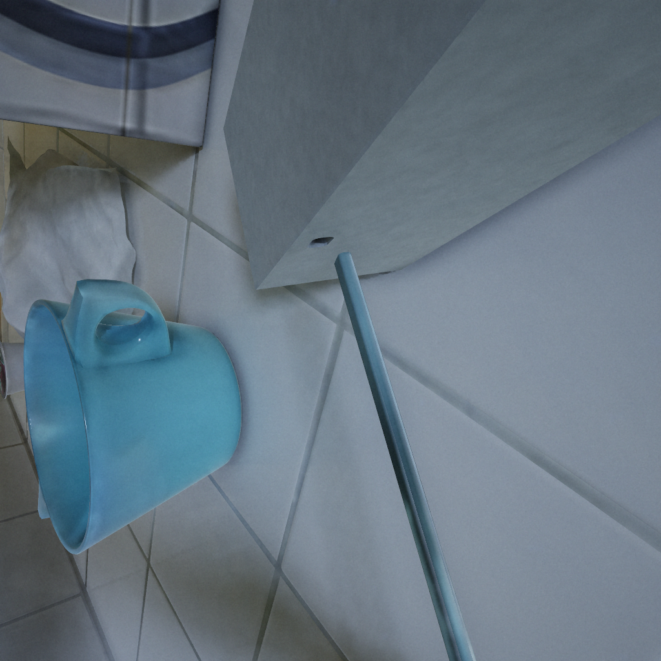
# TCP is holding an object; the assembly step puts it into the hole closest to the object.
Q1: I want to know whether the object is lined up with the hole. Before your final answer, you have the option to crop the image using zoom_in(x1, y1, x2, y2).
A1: zoom_in(190, 120, 460, 390)
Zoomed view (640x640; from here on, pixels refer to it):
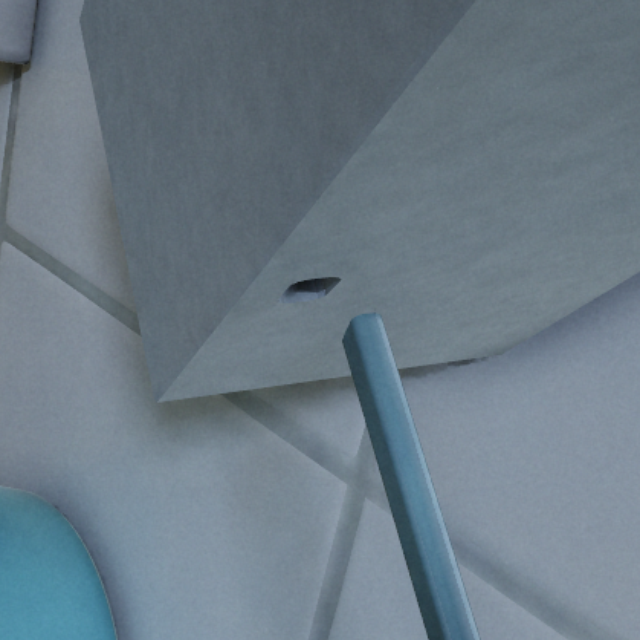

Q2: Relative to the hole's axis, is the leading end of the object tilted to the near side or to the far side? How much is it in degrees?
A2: 17 degrees to the far side

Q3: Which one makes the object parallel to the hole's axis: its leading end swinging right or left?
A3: right

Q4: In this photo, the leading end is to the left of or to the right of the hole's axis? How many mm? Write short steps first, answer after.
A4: Leading end at (361, 329), hole at (308, 290)
Gap along the axis ≈ 4.8 mm
Pushed straight in, it lands at (349, 270)
Its miss has a component of 43.9 px right
Scale that way ≈ 12.56 px/mm
Offset = 43.9 / 12.56 = 3.5 mm
Answer: 3.5 mm right

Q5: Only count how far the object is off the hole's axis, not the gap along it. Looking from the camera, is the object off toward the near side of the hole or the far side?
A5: Near side

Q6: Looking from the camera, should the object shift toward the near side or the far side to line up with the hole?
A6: Far side

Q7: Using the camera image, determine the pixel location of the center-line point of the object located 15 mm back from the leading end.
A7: (413, 501)

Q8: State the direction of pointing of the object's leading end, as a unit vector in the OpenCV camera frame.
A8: [-0.24, -0.89, 0.38]

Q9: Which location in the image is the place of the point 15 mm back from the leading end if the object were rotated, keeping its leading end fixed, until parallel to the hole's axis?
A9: (402, 517)

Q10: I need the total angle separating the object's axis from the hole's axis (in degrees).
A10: 17

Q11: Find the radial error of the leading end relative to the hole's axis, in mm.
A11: 4.7
